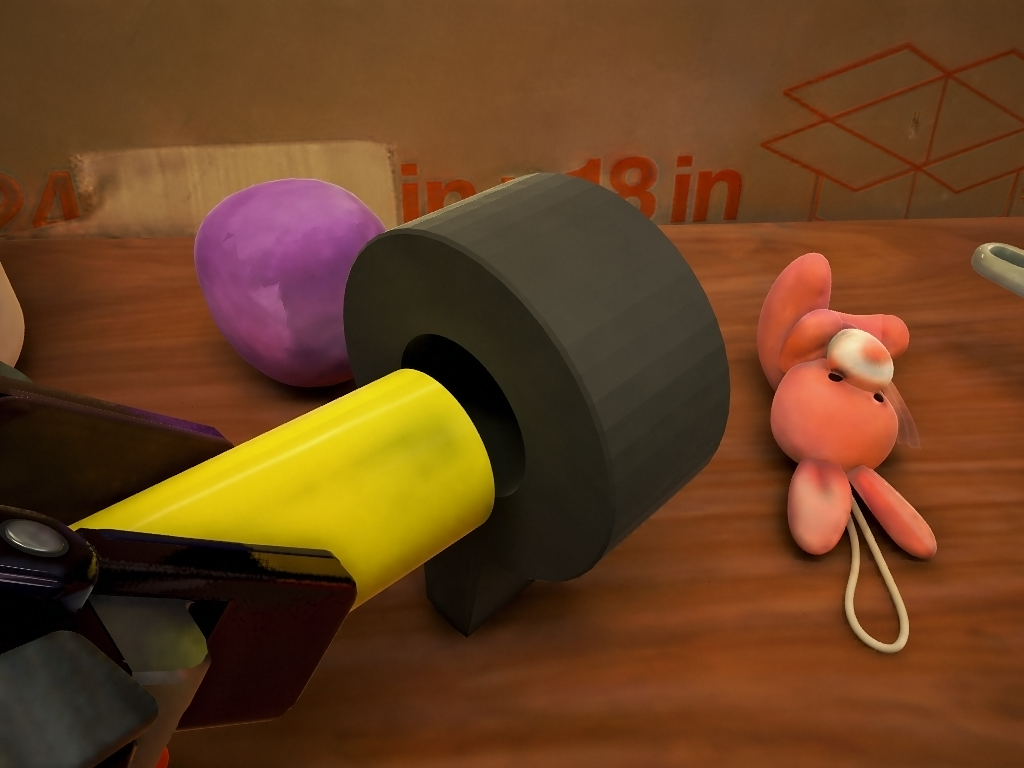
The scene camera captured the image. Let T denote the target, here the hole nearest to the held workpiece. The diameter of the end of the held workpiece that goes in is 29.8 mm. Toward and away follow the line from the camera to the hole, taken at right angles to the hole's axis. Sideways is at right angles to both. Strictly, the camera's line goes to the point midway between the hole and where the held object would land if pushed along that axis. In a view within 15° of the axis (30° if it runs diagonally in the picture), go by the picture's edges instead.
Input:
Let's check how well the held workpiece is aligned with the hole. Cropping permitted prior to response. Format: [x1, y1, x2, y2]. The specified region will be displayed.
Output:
[250, 170, 720, 640]
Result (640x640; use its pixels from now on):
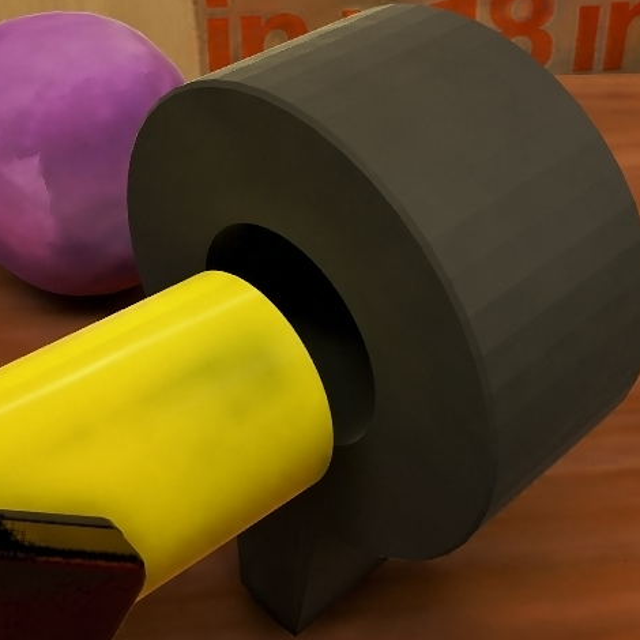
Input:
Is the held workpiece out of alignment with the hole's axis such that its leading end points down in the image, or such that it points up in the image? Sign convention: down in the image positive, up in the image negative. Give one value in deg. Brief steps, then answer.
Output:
Leading end at (254,379)
30 mm back along its center line: (39,499)
If it were straight, that would be at (46,512)
The difference has a component of 14.6 px up in the image
At about 9.2 px/mm, that's 14.6 / 9.2 = 1.6 mm
Its rear end leans asin(1.6 / 30) = 3° that way, so its leading end points down in the image
=> +3
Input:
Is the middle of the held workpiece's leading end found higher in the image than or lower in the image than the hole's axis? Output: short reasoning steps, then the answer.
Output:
Leading end at (254,379), hole at (285,337)
Gap along the axis ≈ 5.2 mm
Pushed straight in, it lands at (285,359)
Its miss has a component of 18.7 px down in the image
Scale that way ≈ 7.91 px/mm
Offset = 18.7 / 7.91 = 2.4 mm
=> Lower
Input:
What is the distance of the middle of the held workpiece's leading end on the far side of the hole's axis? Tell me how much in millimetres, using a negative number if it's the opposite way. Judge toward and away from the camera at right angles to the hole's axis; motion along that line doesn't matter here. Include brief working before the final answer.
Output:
Leading end at (254,379), hole at (285,337)
Gap along the axis ≈ 5.2 mm
Pushed straight in, it lands at (285,359)
Its miss has a component of 11.8 px away from the camera
Scale that way ≈ 3.92 px/mm
Offset = 11.8 / 3.92 = 3.0 mm
=> +3.0
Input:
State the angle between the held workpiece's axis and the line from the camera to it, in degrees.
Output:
62°
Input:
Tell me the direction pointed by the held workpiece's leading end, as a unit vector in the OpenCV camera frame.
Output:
[0.72, -0.39, 0.57]
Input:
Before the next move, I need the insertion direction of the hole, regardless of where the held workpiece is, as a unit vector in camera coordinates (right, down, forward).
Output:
[0.70, -0.44, 0.57]
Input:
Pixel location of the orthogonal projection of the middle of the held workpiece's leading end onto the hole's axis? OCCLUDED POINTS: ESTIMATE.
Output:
(254,356)
